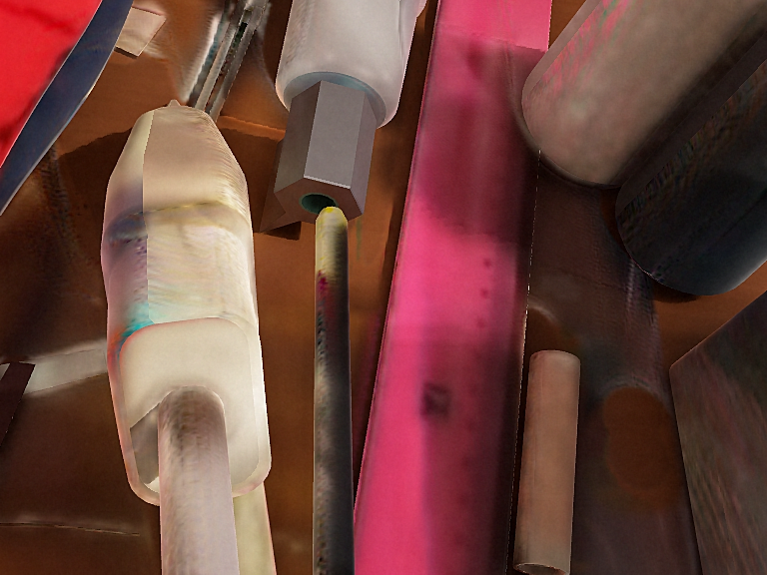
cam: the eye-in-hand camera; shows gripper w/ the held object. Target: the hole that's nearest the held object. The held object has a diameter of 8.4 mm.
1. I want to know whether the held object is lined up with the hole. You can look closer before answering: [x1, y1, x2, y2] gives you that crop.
[260, 150, 440, 330]
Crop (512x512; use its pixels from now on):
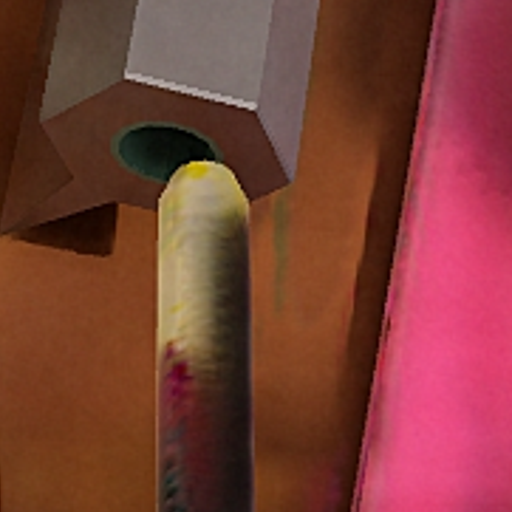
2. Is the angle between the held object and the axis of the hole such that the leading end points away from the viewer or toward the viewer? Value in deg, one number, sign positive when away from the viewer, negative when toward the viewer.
+10
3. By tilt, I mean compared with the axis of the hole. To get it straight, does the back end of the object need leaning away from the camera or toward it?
Away from the camera
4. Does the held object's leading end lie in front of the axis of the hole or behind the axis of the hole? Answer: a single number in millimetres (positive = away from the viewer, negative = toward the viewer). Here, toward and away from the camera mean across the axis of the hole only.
-8.6
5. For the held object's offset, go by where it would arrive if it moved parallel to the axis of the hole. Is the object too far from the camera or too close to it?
Too close to the camera, by 8.6 mm.
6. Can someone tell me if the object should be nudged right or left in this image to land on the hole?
It should be nudged left.
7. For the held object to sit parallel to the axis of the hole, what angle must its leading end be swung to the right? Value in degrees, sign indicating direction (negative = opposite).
+7
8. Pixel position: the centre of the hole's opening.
(166, 153)
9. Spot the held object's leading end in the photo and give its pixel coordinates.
(203, 182)
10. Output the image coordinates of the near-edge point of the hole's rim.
(171, 126)
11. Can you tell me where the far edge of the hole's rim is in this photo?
(162, 180)
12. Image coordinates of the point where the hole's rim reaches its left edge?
(117, 145)
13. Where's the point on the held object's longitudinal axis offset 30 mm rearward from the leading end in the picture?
(205, 448)
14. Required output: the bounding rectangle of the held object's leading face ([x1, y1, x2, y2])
[165, 156, 241, 207]
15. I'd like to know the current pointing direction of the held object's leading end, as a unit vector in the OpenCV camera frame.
[-0.04, -0.80, 0.60]
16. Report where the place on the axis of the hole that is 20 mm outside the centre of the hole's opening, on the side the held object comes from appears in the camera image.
(136, 333)
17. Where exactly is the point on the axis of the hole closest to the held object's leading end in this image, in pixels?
(155, 223)
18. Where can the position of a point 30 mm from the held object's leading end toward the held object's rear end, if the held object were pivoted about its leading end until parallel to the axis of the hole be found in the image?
(156, 472)
